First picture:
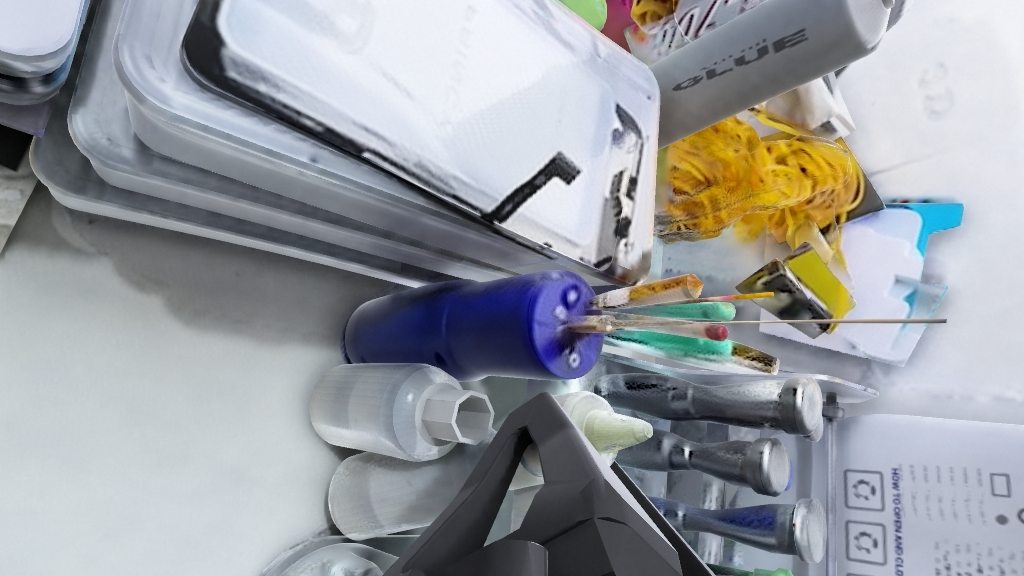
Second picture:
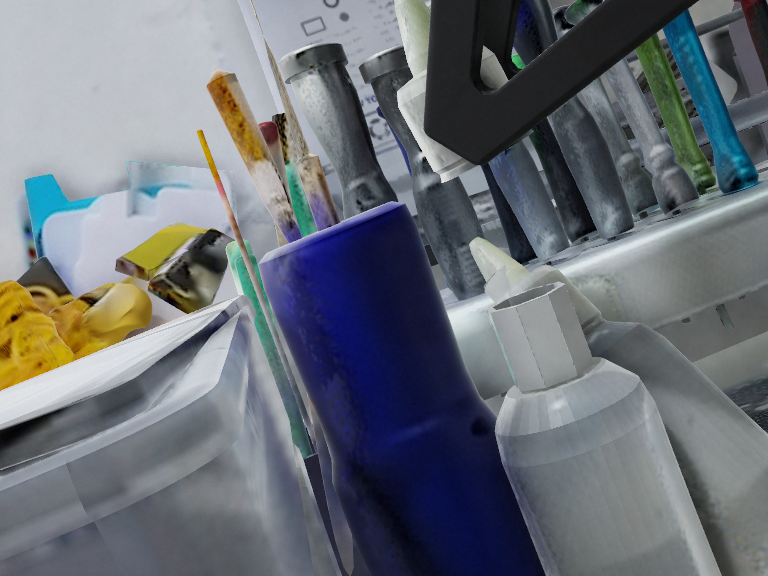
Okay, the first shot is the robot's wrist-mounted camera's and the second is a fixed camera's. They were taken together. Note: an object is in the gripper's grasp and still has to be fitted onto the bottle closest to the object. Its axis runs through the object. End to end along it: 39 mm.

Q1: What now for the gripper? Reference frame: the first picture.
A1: Tilt the object's tail end 9° toward the bottom of the picture, pivoting on its leading end. Shift the object 3.6 mm toward the top of the picture and 2.2 mm to the near side. Then push it straight on.

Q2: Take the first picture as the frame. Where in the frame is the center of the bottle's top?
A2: (473, 417)

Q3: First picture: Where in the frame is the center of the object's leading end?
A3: (541, 437)

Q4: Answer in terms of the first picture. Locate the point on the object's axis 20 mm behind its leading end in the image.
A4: (590, 432)

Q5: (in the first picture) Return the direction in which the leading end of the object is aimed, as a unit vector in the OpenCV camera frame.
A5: [-0.64, 0.25, 0.72]

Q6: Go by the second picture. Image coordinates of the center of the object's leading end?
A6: (487, 156)

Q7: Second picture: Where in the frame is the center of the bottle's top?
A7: (525, 296)

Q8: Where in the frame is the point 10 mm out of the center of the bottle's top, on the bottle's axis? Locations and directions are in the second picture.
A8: (508, 253)

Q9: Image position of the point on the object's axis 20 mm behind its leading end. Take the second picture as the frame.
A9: (442, 74)

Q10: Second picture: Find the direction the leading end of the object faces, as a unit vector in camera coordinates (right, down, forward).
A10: [0.49, 0.86, 0.13]

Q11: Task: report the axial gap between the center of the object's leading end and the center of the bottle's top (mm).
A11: 31.0

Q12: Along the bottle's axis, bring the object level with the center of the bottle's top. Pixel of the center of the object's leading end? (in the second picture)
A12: (537, 290)

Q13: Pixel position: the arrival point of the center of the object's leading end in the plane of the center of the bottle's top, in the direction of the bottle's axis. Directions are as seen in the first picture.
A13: (477, 429)

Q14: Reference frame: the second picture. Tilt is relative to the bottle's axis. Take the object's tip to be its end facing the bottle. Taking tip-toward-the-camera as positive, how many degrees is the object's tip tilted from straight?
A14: -4 degrees

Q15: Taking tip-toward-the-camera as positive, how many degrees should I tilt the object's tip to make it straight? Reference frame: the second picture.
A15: 4 degrees
